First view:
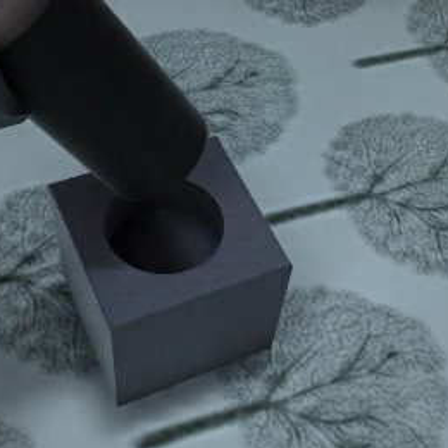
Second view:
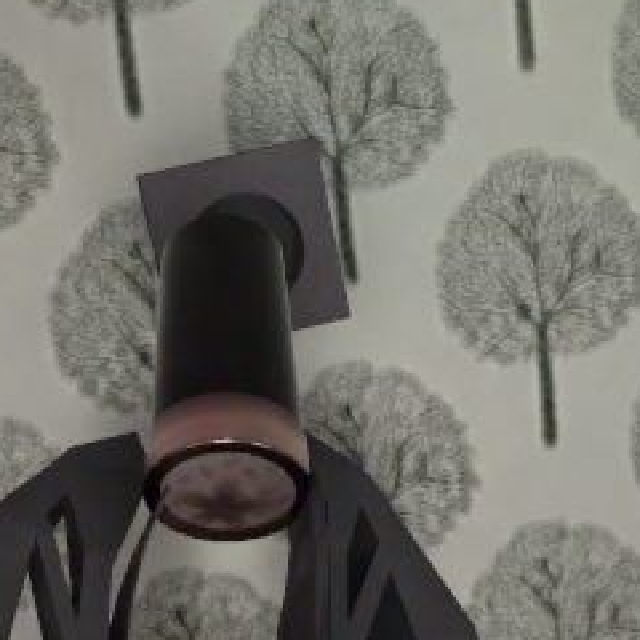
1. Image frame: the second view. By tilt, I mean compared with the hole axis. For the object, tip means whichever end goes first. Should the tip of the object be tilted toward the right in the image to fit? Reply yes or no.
no
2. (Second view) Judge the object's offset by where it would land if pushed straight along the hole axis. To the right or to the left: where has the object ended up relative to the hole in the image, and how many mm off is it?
To the left, 5.8 mm
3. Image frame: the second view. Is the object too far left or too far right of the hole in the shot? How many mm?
Left, 5.8 mm
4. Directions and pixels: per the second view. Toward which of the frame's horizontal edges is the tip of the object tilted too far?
Toward the top edge
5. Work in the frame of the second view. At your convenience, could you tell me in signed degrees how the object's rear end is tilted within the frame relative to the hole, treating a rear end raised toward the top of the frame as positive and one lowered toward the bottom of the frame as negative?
-33°
